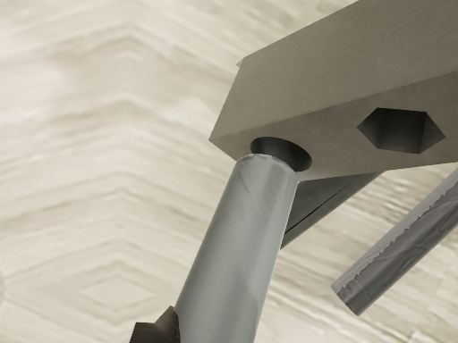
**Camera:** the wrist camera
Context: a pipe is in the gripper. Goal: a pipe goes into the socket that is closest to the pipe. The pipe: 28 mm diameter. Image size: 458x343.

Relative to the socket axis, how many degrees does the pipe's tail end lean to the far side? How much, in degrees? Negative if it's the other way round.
-16
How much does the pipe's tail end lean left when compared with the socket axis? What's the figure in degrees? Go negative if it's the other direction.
0
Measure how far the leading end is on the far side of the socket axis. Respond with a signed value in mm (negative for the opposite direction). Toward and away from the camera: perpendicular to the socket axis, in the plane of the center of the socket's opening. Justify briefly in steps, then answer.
Leading end at x=265, y=176, socket at x=280, y=155
Gap along the axis ≈ 15.4 mm
Pushed straight in, it lands at x=275, y=146
Its miss has a component of 6.5 px to the near side
Scale that way ≈ 1.06 px/mm
Offset = 6.5 / 1.06 = 6.1 mm
=> -6.1
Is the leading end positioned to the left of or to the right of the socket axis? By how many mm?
left, 3.2 mm
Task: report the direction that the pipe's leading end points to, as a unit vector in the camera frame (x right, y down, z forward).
[0.31, -0.71, 0.63]
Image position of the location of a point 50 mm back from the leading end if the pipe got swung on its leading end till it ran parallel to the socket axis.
x=225, y=289
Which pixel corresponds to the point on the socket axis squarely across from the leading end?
x=270, y=184
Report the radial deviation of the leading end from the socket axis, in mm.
6.9 mm
